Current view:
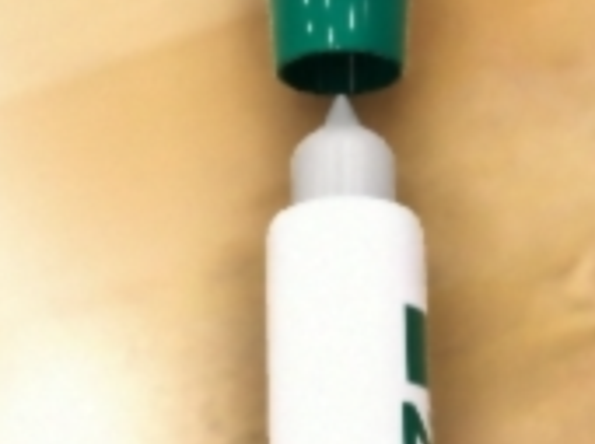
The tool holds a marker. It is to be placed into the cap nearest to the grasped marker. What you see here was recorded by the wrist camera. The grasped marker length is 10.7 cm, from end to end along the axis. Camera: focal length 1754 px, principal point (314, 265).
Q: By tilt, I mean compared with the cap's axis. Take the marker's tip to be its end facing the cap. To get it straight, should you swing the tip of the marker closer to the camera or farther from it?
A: closer
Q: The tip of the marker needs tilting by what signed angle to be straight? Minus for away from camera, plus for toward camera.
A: +3°
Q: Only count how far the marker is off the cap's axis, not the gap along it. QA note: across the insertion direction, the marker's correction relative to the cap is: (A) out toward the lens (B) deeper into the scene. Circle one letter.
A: A
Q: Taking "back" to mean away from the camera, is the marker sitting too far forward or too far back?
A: too far back
